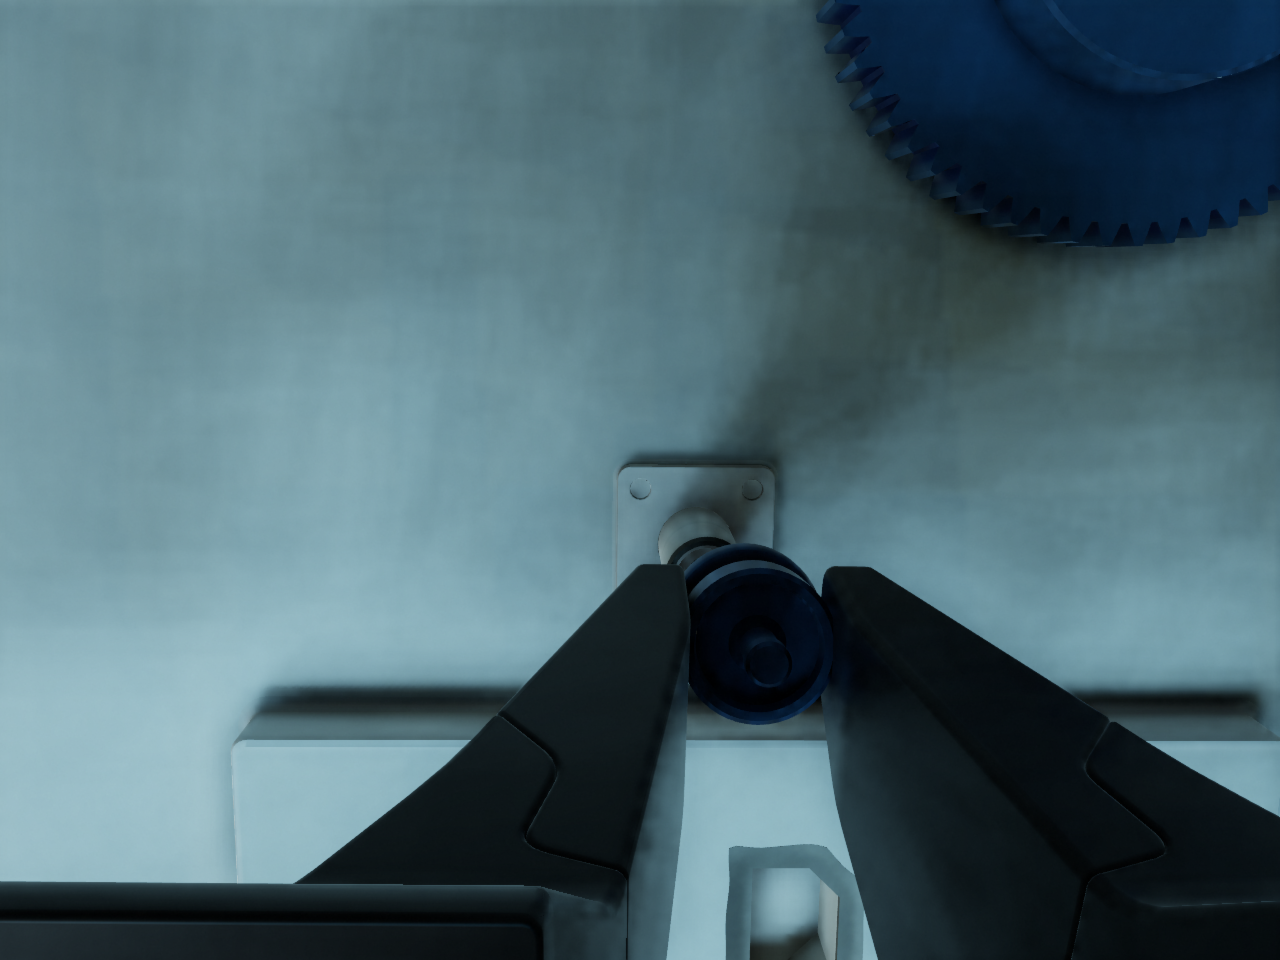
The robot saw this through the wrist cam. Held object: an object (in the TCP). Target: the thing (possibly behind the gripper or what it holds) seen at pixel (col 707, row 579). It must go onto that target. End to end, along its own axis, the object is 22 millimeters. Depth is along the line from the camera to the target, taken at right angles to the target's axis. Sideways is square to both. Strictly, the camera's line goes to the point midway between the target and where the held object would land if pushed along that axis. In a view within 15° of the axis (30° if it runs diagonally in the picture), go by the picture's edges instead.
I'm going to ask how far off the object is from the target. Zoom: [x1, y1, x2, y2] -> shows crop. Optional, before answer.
[550, 430, 870, 750]
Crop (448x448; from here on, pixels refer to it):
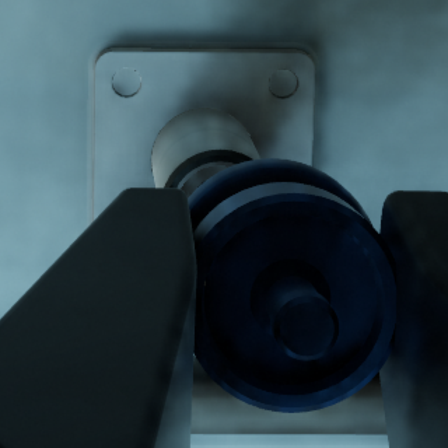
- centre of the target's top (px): (219, 208)
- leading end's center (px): (269, 262)
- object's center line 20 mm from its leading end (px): (302, 320)
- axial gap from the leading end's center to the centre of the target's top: 2.3 mm
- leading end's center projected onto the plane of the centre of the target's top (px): (266, 253)
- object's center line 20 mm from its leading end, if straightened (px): (309, 362)
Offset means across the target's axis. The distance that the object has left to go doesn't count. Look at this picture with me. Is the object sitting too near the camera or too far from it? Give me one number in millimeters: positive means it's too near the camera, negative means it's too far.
-4.2 mm
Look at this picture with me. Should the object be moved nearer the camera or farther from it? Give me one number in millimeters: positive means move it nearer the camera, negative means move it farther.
+4.2 mm
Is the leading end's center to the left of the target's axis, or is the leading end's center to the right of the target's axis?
right
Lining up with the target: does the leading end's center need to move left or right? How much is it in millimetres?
left, 2.0 mm
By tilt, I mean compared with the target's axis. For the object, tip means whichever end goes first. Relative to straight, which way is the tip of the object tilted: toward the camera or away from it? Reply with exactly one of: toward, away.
away
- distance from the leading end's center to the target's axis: 4.7 mm
